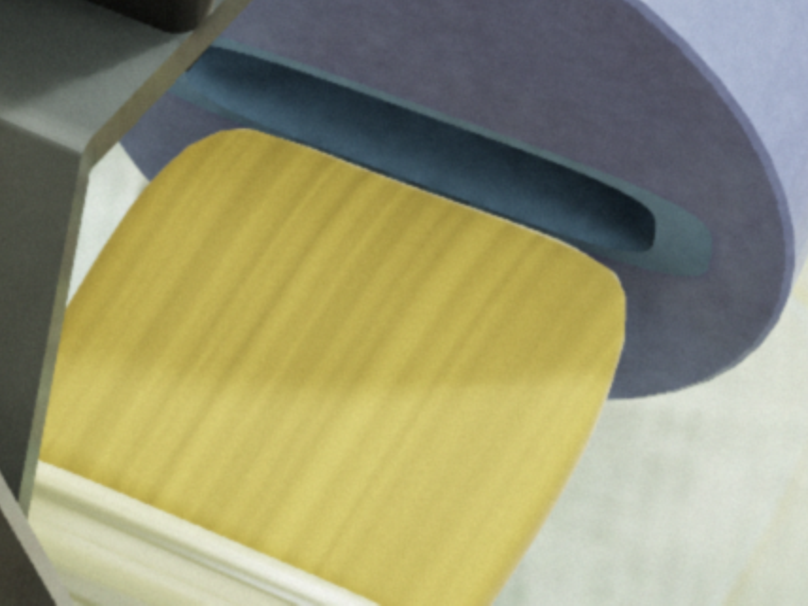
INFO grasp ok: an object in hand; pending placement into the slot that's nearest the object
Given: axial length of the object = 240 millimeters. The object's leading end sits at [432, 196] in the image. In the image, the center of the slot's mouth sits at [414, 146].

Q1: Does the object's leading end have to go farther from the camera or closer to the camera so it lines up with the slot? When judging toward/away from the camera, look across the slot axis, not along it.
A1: closer

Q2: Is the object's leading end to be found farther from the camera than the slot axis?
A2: yes

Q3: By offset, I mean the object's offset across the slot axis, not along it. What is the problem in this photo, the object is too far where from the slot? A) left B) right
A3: B

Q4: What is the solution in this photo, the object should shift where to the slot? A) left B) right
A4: A

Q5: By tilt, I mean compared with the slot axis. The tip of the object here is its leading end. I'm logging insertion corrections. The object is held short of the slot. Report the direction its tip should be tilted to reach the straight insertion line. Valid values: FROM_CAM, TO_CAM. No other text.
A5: TO_CAM

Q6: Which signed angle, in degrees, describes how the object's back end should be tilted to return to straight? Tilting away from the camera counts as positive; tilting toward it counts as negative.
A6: +6.8°

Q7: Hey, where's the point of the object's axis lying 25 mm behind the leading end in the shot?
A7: [341, 340]

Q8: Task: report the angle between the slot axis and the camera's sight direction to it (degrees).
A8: 56.4

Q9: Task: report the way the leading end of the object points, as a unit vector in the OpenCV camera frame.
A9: [0.44, -0.62, 0.65]

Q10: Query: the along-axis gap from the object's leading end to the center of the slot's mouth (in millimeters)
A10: 3.2

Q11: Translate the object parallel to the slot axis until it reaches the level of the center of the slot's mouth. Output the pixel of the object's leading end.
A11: [443, 177]

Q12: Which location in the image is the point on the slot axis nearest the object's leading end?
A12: [403, 166]
